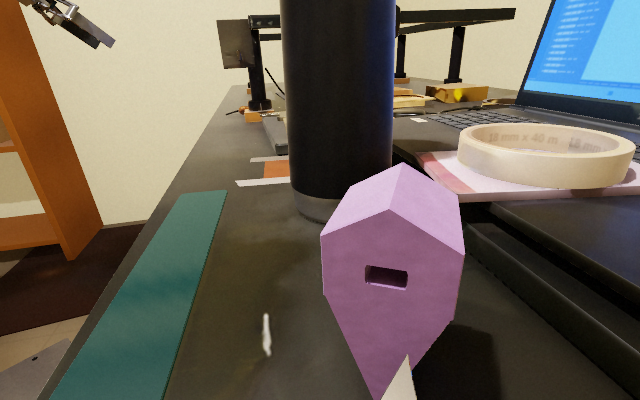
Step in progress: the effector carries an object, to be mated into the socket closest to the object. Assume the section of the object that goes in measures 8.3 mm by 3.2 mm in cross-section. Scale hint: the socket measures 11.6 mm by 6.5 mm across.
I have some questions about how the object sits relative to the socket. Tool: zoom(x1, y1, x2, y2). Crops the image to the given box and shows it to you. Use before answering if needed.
zoom(310, 220, 490, 400)
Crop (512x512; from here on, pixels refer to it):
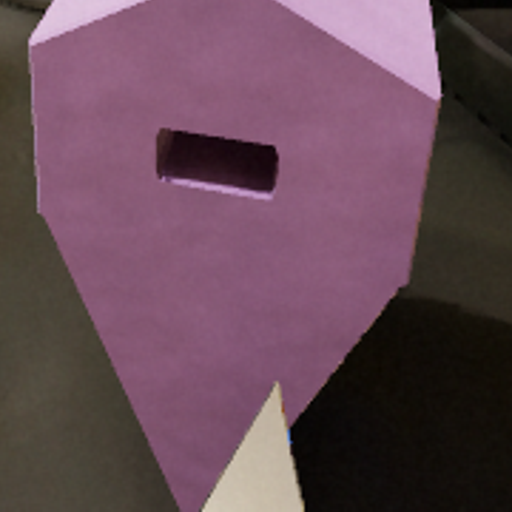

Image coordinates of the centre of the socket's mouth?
(215, 164)

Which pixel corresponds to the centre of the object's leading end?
(274, 388)

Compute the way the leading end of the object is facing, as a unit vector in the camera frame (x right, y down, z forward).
[0.32, -0.53, 0.79]

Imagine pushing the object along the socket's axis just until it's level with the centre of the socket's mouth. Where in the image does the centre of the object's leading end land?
(295, 187)

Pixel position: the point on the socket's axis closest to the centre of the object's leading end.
(172, 352)

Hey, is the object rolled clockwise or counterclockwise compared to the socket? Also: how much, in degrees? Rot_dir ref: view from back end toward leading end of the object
2° clockwise

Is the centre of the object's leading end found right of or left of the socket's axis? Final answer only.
Right

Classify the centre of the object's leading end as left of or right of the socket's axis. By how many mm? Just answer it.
7.6 mm right

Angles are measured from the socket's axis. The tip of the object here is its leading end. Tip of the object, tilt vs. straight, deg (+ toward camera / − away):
7°

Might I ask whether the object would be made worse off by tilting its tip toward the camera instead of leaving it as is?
Yes
